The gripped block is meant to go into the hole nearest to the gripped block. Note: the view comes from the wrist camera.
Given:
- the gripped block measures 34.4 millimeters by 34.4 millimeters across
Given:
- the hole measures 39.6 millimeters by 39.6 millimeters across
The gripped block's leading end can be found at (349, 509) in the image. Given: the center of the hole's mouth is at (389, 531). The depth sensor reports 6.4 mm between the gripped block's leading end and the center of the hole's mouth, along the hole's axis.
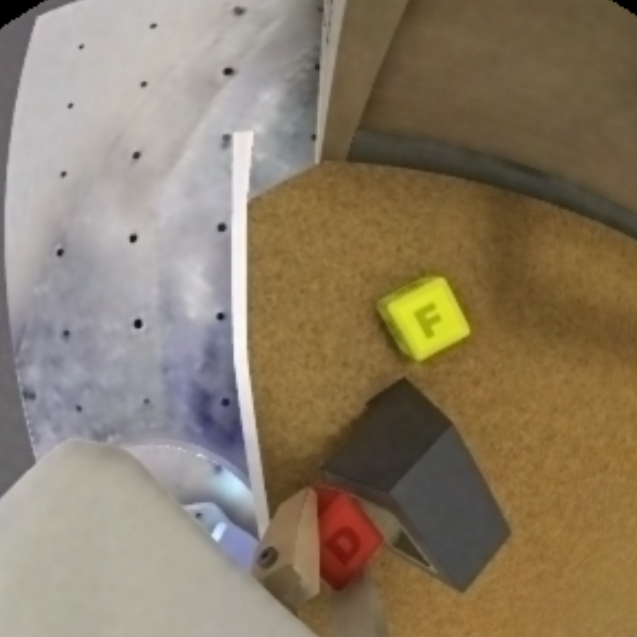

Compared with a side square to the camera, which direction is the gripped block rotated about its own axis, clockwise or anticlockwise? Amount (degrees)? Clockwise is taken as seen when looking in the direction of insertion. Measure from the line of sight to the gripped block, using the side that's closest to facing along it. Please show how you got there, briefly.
Across its leading end, its midline runs from (329, 484) to (368, 531)
Square to the camera, that would run from (324, 486) to (375, 532)
So it's rolled about 29° clockwise
So: clockwise, 29 degrees
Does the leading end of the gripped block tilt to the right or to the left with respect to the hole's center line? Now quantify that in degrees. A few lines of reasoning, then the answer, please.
Leading end at (349, 509)
20 mm back along its center line: (321, 540)
If it were straight, that would be at (320, 539)
The difference has a component of 1.9 px to the right
At about 2.13 px/mm, that's 1.9 / 2.13 = 0.9 mm
Its tail end leans asin(0.9 / 20) = 3° that way, so its leading end points to the left
So: left, 3 degrees
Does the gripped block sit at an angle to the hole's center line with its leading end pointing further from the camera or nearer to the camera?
further
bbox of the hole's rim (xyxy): [348, 495, 432, 569]
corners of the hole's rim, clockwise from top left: (348, 495), (391, 514), (432, 569), (388, 544)
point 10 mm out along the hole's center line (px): (375, 546)
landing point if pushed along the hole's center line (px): (358, 499)
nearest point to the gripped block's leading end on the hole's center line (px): (380, 540)
